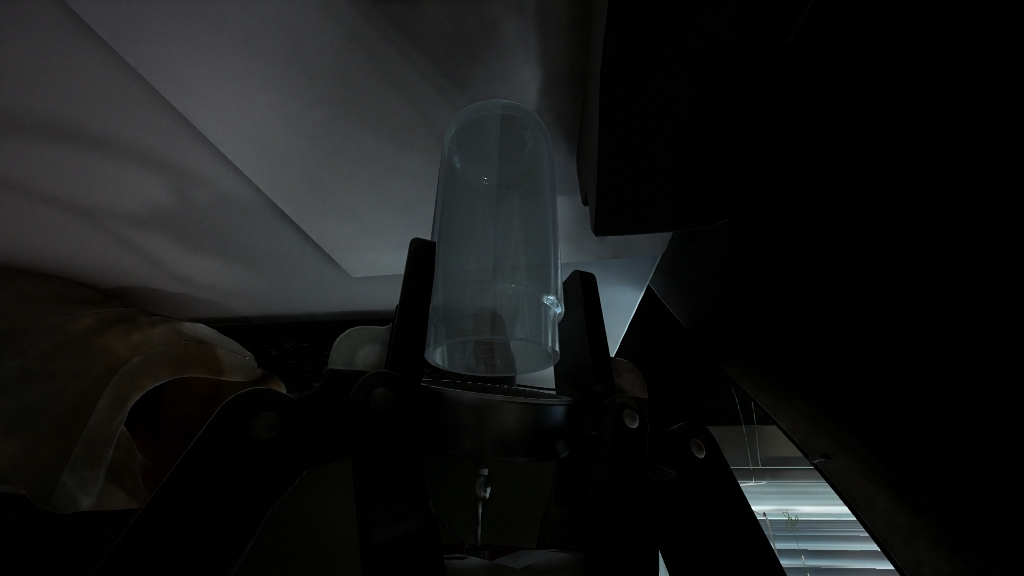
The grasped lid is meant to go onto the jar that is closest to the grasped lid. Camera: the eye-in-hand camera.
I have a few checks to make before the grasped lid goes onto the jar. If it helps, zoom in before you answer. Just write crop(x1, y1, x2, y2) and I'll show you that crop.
crop(390, 310, 610, 530)
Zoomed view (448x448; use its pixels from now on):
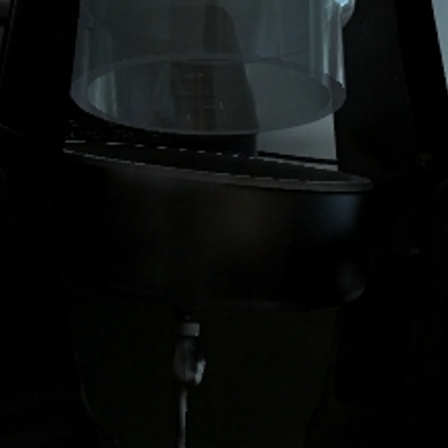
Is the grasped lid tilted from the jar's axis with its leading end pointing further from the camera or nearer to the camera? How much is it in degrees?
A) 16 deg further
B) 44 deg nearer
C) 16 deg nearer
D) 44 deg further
C
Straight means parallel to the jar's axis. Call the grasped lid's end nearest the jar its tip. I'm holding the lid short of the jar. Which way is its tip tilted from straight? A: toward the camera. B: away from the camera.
A
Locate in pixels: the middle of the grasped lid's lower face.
(207, 160)
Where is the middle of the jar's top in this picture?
(209, 101)
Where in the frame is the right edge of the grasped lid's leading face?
(370, 178)
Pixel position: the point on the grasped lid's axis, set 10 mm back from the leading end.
(197, 238)
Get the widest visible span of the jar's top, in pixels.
275 px
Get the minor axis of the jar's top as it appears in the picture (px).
84 px
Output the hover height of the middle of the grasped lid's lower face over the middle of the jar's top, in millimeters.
8.4 mm
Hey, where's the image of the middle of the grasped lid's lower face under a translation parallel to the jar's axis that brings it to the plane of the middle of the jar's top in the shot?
(208, 99)
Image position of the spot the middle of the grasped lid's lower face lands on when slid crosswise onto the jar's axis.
(207, 161)
